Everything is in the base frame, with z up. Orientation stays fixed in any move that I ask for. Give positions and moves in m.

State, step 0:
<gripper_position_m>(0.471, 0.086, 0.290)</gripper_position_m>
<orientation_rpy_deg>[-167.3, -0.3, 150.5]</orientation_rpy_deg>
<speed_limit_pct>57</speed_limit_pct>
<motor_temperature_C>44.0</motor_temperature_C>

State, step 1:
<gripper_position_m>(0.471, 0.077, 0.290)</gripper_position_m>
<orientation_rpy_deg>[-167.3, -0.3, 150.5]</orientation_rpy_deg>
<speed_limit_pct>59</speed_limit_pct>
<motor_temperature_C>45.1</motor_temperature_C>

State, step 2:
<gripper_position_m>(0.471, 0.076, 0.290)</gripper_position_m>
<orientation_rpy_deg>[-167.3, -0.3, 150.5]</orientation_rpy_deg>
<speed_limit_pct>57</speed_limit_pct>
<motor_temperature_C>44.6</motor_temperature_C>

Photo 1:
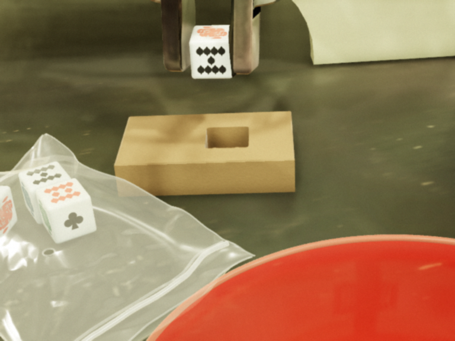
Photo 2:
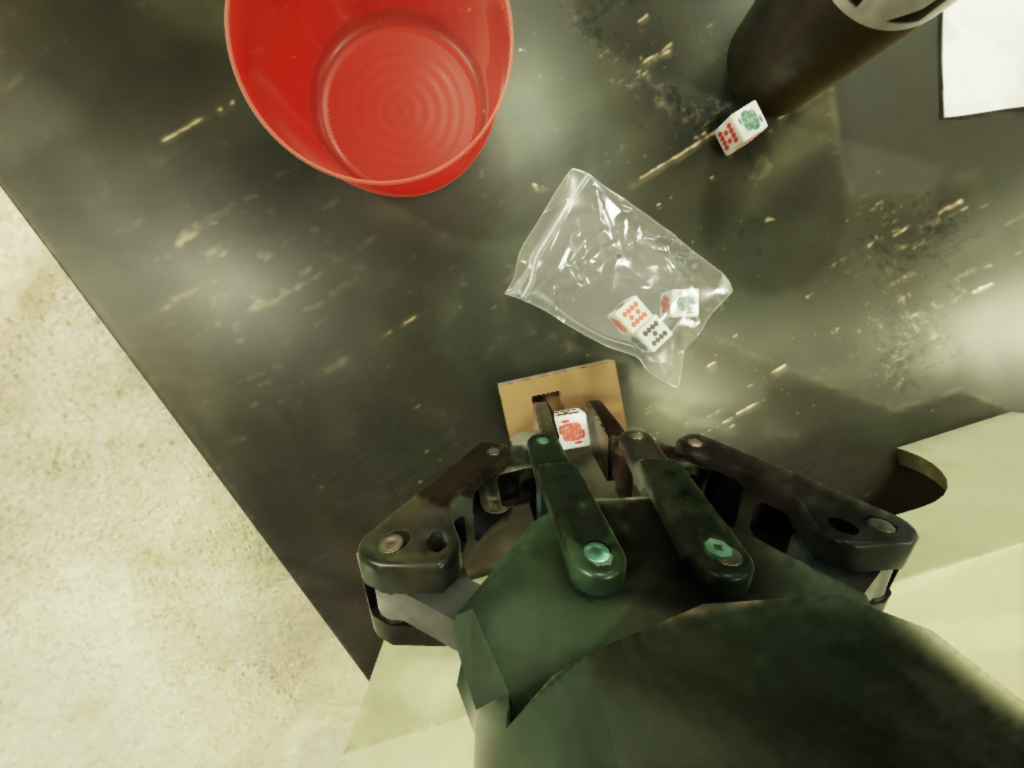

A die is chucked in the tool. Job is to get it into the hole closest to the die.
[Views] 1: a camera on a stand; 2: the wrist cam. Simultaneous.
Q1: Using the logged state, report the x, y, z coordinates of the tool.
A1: (0.471, 0.076, 0.290)
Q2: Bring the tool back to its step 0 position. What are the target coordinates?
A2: (0.471, 0.086, 0.290)
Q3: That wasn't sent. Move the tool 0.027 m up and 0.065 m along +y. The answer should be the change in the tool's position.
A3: (0.000, 0.065, 0.027)
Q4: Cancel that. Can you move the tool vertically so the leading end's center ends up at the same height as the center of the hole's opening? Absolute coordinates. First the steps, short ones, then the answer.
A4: Now at (0.471, 0.076, 0.290)
Move by (0.000, 0.000, -0.027)
x: 0.471 + 0.000 = 0.471
y: 0.076 + 0.000 = 0.076
z: 0.290 - 0.027 = 0.263
Final answer: (0.471, 0.076, 0.263)
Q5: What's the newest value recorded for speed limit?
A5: 57%
